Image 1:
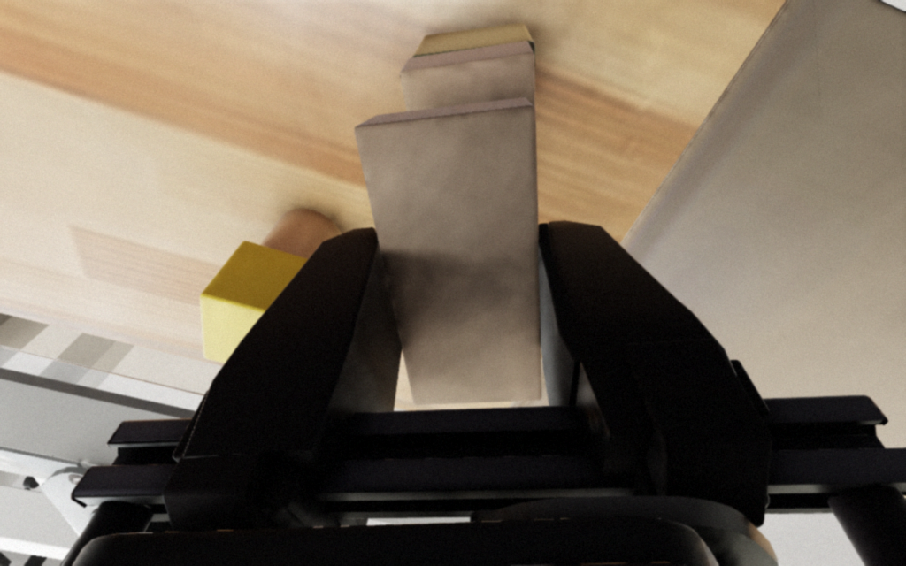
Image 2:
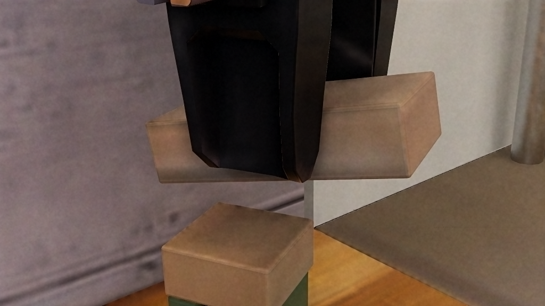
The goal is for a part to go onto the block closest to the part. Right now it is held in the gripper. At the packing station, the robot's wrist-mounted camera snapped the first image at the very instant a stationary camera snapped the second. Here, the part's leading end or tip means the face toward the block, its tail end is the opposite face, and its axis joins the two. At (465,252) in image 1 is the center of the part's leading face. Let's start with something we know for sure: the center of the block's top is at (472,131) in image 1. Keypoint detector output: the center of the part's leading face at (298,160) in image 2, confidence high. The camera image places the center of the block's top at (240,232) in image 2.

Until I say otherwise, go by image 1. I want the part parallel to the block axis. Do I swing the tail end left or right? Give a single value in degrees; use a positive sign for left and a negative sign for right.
-1.1
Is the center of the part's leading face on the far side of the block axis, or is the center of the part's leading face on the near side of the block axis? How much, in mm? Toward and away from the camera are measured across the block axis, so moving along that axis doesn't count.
far side, 18 mm
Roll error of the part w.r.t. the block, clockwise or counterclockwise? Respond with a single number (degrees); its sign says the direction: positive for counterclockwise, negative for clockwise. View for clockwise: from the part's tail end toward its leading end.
-0.5
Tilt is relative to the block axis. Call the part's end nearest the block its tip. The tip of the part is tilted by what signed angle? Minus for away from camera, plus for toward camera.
-10.7°
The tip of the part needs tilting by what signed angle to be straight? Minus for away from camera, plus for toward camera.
+10.7°
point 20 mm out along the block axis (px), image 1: (471,167)
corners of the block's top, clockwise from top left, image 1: (396,70), (536,51), (537,184), (422,195)
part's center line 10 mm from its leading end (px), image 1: (463,273)
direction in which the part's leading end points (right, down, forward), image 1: [0.07, -0.48, 0.88]
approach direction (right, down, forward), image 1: [0.05, -0.63, 0.77]
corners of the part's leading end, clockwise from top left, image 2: (158,184), (220,146), (442,134), (411,179)
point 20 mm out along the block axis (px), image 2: (237,159)
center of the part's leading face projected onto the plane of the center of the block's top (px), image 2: (299,251)
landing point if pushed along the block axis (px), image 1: (467,200)
